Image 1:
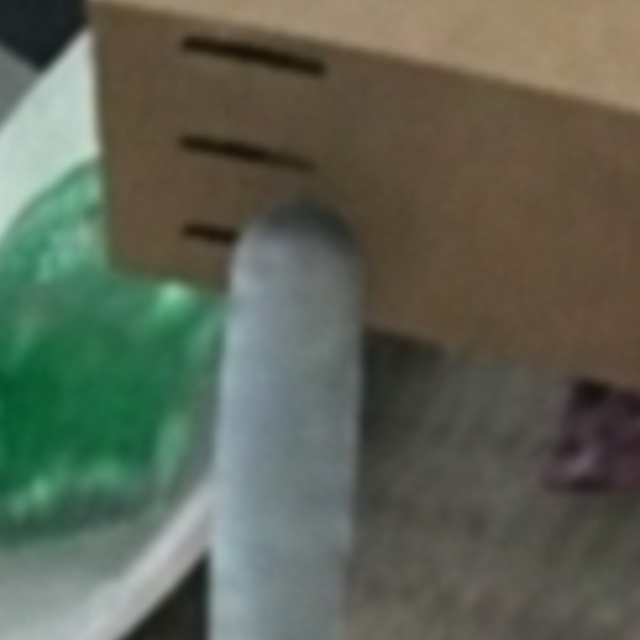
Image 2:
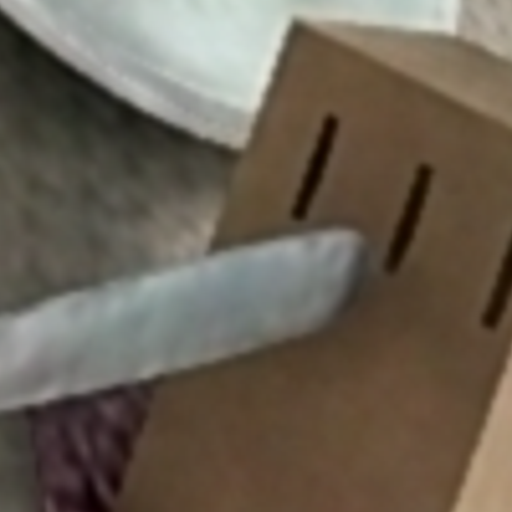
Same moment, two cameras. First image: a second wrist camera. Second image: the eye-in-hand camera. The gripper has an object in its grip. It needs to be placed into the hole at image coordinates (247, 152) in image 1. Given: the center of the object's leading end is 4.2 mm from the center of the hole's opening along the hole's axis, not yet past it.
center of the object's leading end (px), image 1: (301, 199)
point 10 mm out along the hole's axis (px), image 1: (223, 228)
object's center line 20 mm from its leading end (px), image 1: (291, 374)
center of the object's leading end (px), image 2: (369, 269)
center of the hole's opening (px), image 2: (409, 219)
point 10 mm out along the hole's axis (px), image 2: (365, 220)
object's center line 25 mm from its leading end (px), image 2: (227, 305)
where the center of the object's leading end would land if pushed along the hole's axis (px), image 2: (388, 268)
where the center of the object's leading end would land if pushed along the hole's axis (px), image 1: (310, 168)

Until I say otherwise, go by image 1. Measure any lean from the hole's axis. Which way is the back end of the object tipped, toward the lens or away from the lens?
Away from the lens

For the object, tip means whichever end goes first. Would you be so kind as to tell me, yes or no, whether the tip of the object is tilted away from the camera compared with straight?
No

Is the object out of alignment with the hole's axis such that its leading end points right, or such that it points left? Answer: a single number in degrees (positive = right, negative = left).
-10.5

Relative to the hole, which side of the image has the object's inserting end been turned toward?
Left
